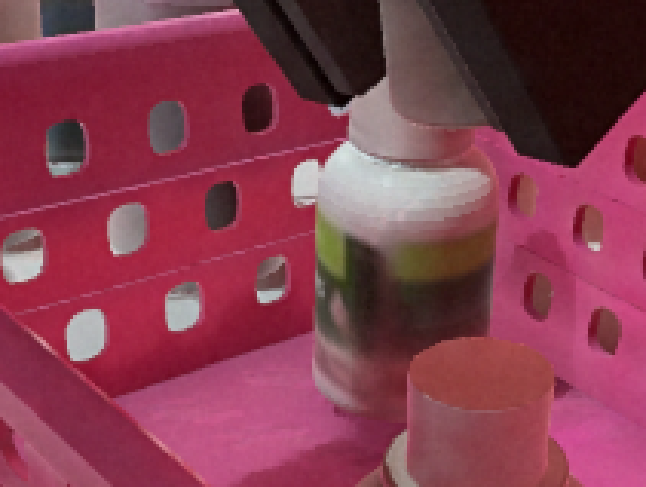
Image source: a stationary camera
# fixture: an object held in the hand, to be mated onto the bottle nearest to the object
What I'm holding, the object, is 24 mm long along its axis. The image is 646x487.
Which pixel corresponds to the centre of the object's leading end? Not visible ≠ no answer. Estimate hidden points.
(498, 86)
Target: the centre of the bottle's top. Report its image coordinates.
(482, 371)
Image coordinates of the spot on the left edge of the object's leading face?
(392, 105)
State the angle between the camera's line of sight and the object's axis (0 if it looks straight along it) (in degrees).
69°
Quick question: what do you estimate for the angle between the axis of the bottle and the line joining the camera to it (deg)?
60°
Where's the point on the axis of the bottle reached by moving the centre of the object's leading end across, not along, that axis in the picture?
(500, 87)
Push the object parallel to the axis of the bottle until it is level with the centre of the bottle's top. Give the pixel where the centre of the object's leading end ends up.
(481, 369)
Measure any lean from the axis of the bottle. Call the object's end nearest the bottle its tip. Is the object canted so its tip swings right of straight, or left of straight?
Right
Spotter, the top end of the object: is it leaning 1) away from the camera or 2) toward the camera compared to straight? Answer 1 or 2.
2
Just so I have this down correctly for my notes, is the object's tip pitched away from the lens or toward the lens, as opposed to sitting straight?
Away
